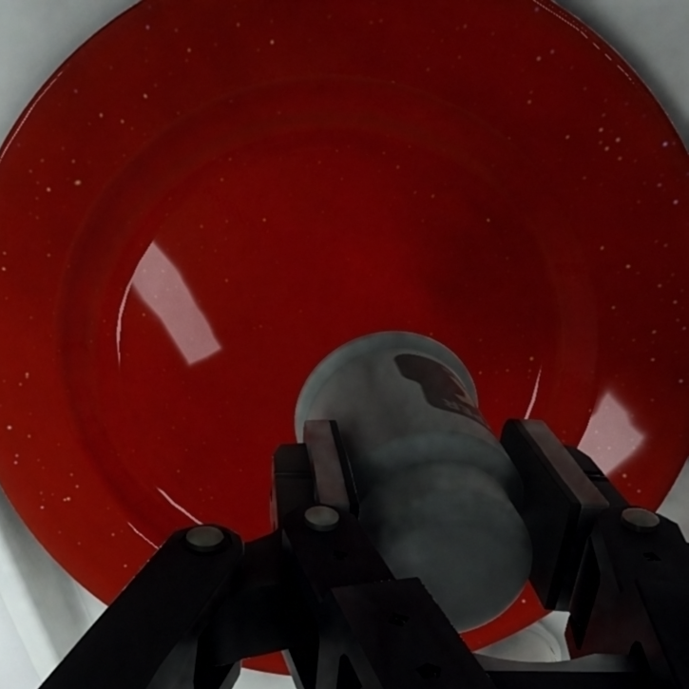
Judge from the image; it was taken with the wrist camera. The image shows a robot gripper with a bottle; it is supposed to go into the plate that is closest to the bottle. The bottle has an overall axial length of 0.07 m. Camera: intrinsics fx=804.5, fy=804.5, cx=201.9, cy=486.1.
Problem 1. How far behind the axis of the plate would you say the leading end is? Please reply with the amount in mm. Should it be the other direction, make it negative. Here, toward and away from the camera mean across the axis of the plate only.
-18.7
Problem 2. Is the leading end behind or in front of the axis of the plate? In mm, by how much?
in front, 18.7 mm
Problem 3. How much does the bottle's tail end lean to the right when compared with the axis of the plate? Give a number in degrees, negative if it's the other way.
7.1
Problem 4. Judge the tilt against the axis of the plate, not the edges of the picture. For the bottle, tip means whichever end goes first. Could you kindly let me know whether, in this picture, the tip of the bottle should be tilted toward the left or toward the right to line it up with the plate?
The tip should be tilted toward the right.
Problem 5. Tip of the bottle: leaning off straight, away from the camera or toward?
Toward
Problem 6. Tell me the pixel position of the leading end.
(384, 416)
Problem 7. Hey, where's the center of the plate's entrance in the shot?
(311, 376)
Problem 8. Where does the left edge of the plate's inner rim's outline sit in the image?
(62, 378)
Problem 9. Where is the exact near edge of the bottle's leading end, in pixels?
(388, 329)
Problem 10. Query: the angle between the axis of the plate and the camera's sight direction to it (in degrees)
18.8°
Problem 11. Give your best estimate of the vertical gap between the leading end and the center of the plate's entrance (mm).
86.9 mm
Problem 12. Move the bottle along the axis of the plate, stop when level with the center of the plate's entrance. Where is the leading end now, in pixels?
(373, 324)
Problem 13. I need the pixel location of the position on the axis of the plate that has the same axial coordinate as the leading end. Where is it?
(299, 481)
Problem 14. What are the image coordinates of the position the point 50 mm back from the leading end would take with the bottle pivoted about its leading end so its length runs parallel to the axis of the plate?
(394, 509)
